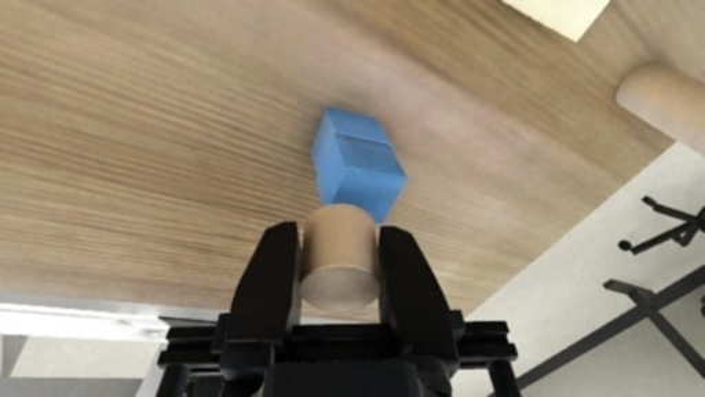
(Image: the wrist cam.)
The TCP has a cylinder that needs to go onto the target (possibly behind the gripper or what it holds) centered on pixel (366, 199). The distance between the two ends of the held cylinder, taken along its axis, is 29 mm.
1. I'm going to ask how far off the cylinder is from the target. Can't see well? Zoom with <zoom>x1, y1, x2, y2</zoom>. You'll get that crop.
<zoom>200, 70, 440, 310</zoom>
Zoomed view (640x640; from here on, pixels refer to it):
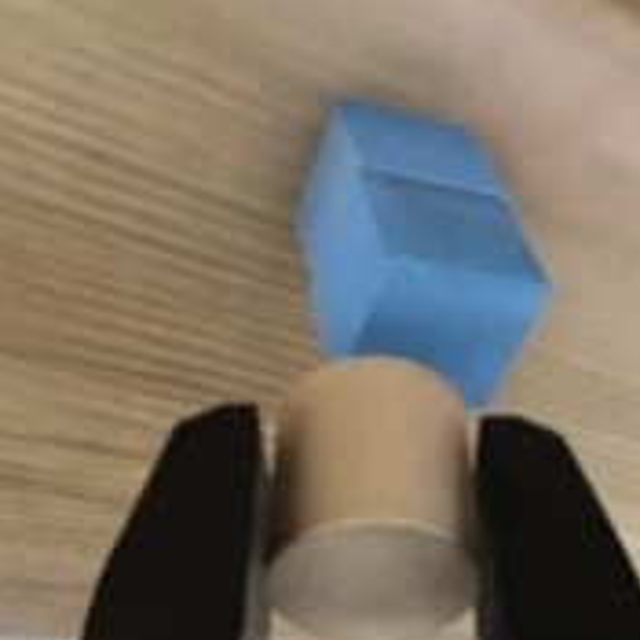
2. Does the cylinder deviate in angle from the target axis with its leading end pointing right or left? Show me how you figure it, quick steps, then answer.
Leading end at [372, 420]
20 mm back along its center line: [372, 529]
If it were straight, that would be at [401, 526]
The difference has a component of 28.4 px left
At about 7.28 px/mm, that's 28.4 / 7.28 = 3.9 mm
Its tail end leans asin(3.9 / 20) = 11° that way, so its leading end points right
Final answer: Right
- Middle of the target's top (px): [442, 345]
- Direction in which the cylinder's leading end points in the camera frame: [-0.03, -0.68, 0.73]
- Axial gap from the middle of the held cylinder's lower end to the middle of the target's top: 11.7 mm
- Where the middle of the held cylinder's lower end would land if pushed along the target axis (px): [358, 368]
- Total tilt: 12°
